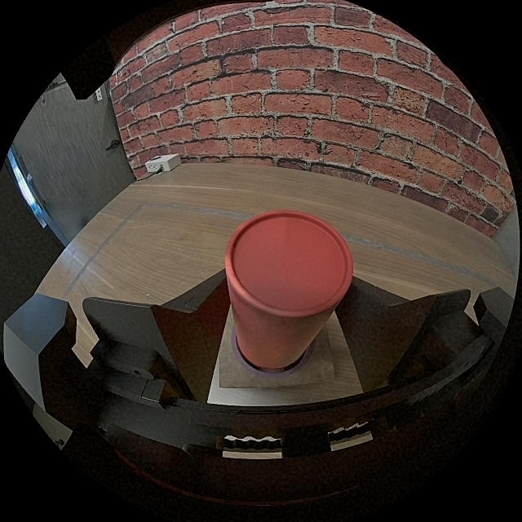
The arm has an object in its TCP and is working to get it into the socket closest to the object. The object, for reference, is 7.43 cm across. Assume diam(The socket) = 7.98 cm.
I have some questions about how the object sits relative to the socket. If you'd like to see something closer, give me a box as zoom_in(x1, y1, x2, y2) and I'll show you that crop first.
zoom_in(160, 190, 390, 420)
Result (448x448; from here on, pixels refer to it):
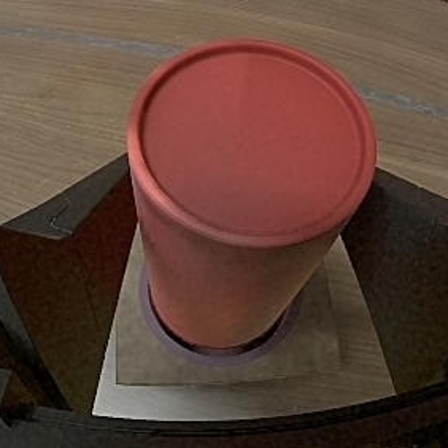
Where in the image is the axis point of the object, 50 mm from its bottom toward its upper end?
[226, 253]
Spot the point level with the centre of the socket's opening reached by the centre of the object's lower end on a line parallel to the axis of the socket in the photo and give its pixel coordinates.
[219, 284]
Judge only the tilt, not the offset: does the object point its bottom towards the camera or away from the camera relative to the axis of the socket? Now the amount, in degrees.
Away, 4 degrees
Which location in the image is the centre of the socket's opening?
[221, 285]
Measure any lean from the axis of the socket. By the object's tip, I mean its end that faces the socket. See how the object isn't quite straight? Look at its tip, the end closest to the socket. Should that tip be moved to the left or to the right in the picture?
Right
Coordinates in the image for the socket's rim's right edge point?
[293, 285]
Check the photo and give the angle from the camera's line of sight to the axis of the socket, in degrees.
16 degrees
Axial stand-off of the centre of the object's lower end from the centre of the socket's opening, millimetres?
Hard to tell from this far: roughly 4 to 25 mm. A closer look would help.
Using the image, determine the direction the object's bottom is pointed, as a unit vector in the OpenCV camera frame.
[0.00, 0.57, 0.82]
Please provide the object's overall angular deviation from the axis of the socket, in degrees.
5 degrees
